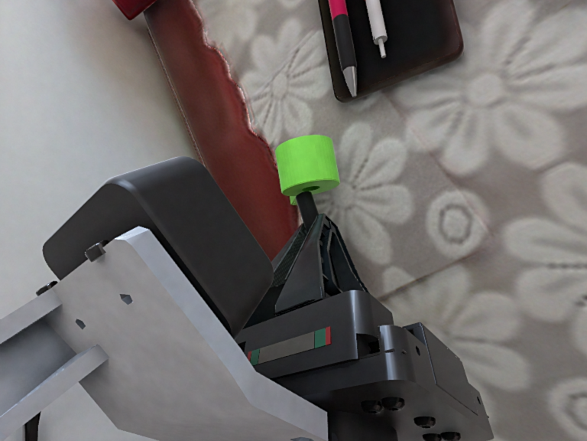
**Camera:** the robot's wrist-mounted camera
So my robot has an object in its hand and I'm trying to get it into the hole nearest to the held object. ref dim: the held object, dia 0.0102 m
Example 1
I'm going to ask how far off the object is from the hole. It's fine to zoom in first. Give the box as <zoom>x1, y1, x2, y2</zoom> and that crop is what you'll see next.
<zoom>250, 150, 350, 250</zoom>
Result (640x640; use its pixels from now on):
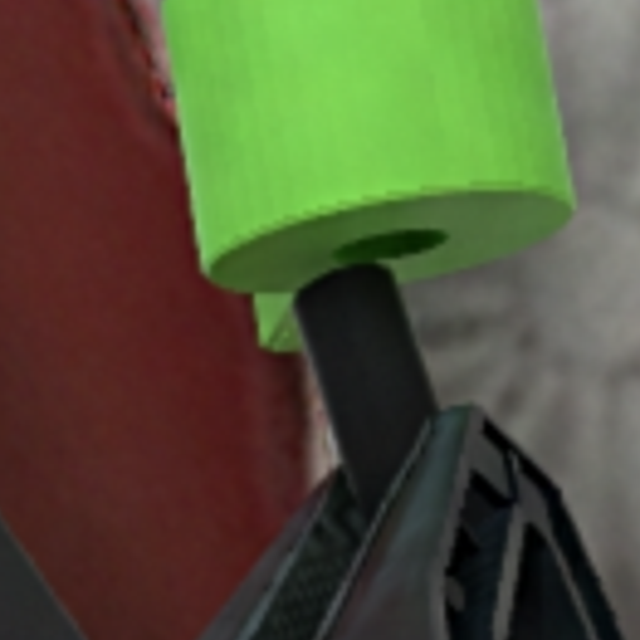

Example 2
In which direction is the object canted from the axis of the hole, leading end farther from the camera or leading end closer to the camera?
Farther

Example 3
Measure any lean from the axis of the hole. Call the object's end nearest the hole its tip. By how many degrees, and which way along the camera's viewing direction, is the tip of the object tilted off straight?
13° away from the camera

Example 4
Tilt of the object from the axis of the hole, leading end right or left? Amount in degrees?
Left, 8°

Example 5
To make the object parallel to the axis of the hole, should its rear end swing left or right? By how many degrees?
Left, 8°

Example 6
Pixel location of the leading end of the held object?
[343, 290]

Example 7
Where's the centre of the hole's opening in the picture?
[389, 246]

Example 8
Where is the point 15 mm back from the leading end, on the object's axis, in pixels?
[390, 434]

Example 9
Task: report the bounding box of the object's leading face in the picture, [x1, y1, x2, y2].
[290, 262, 395, 318]

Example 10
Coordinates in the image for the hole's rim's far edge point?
[391, 259]

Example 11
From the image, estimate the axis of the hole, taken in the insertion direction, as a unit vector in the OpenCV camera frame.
[-0.16, -0.98, 0.13]

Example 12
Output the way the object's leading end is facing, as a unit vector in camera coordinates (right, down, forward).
[-0.28, -0.89, 0.35]

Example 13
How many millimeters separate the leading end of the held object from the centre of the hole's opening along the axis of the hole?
2.8 mm

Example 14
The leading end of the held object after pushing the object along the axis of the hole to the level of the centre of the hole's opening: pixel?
[338, 262]

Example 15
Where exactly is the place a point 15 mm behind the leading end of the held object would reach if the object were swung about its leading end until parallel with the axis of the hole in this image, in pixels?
[369, 448]

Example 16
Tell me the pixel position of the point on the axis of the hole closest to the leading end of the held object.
[394, 275]
